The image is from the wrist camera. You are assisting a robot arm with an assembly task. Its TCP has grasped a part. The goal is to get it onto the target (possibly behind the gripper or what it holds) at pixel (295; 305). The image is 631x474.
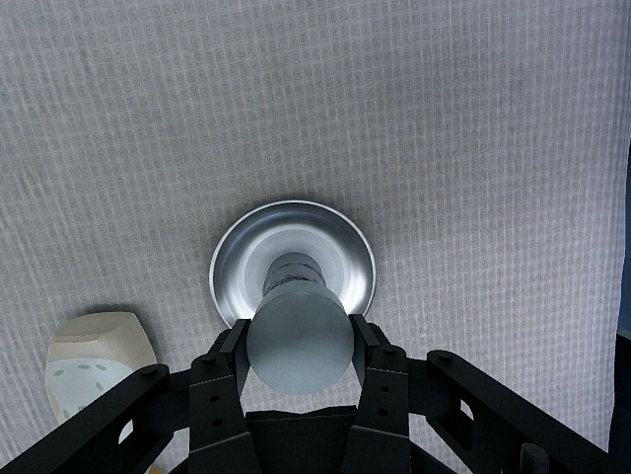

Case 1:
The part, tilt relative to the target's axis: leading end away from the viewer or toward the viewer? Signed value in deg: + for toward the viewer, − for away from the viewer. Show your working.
If it were straight, the part would be seen about 29° from end-on
It's seen about 23° from end-on
Its rear end leans 29 - 23 = 6° toward the viewer, so its leading end points away from the viewer
=> -6

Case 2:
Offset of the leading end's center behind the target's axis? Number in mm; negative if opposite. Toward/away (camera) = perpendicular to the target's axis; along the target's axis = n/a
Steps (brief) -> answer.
Leading end at (300, 325), target at (295, 305)
Gap along the axis ≈ 38.5 mm
Pushed straight on, it lands at (299, 297)
Its miss has a component of 7.6 px toward the viewer
Scale that way ≈ 1.37 px/mm
Offset = 7.6 / 1.37 = 5.5 mm
=> -5.5

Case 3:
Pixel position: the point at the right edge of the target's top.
(327, 303)

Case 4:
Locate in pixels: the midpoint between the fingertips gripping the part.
(301, 337)

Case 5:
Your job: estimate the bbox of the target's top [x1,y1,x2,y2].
[262, 274, 327, 334]

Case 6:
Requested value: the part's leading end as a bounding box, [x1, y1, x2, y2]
[253, 280, 346, 370]

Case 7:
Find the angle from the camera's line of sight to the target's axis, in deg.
25°

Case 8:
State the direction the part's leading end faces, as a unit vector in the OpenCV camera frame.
[-0.06, -0.10, 0.99]

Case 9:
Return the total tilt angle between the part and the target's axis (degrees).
6°
